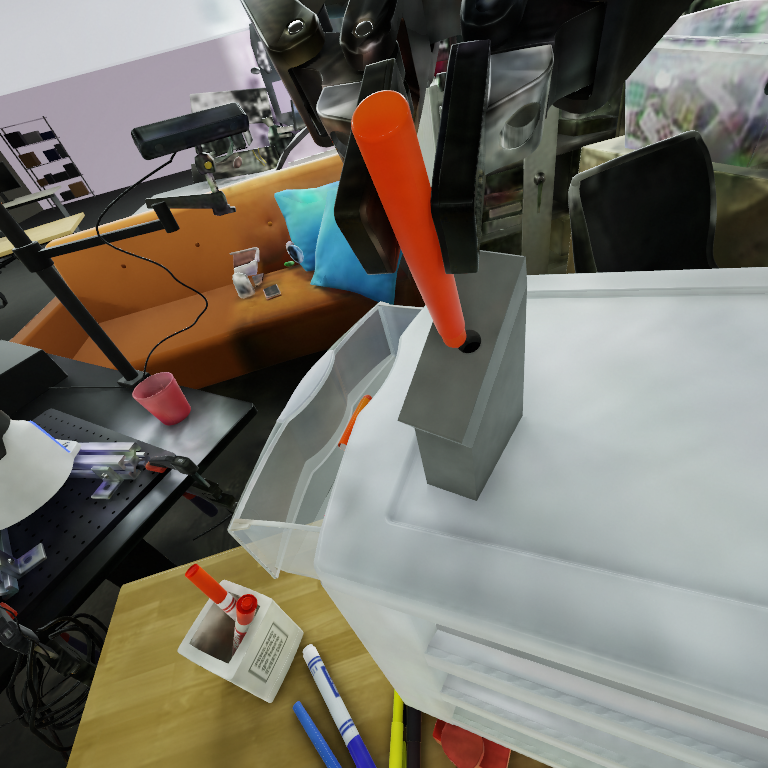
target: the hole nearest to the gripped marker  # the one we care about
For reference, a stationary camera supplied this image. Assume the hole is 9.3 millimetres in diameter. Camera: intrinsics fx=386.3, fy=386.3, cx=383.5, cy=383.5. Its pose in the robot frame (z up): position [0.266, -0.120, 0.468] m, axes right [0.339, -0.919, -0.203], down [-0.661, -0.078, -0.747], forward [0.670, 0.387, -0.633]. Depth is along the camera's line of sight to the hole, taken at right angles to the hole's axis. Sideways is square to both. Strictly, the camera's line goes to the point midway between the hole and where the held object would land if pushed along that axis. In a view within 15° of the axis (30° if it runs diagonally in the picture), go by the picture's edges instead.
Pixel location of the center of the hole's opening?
(468, 341)
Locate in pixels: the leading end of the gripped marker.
(457, 345)
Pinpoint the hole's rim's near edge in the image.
(474, 351)
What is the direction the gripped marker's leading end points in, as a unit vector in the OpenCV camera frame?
[0.29, 0.23, 0.93]
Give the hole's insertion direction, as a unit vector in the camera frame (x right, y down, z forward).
[0.36, 0.23, 0.90]
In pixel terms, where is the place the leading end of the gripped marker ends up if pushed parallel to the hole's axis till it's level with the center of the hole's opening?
(458, 346)
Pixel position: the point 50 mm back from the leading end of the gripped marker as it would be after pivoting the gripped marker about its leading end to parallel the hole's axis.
(420, 284)
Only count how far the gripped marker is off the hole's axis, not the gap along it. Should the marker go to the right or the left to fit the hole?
It should go to the right.
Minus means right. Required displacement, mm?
-4.2 mm
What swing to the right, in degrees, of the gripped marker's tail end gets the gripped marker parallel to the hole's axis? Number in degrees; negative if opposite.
-4
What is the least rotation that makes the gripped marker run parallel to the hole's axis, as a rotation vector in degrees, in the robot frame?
[-4, -1, -3]
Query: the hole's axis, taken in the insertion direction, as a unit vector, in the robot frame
[0.58, 0.00, -0.82]
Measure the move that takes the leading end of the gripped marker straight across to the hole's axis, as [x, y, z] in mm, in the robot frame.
[1.8, -3.6, 1.3]
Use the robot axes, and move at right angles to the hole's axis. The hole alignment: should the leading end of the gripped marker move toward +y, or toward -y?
-y
